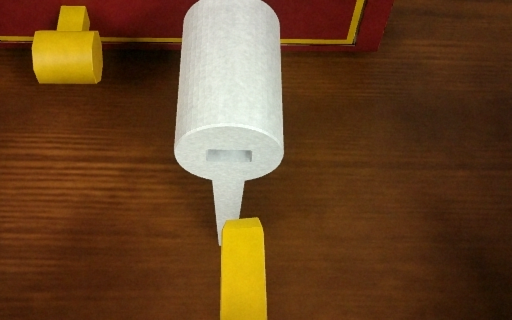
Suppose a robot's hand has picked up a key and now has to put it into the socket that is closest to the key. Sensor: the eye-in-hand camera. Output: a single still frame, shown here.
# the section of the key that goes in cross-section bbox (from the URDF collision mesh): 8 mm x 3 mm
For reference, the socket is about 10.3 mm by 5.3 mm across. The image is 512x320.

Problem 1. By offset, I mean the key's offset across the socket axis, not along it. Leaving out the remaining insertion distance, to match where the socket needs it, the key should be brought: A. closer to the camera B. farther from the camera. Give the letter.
B
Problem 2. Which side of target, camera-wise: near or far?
Near.
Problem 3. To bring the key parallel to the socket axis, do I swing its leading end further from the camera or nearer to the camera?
nearer
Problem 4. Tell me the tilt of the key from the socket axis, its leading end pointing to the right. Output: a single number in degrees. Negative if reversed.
-1
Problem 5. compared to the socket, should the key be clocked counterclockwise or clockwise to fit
clockwise
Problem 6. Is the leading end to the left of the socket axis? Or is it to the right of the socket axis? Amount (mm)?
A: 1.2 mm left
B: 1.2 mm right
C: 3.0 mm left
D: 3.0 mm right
D
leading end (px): [242, 219]
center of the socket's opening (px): [229, 155]
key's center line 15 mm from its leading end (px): [243, 288]
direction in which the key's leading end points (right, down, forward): [-0.03, -0.77, 0.64]
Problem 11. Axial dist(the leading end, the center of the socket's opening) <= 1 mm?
no
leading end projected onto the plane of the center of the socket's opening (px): [243, 138]
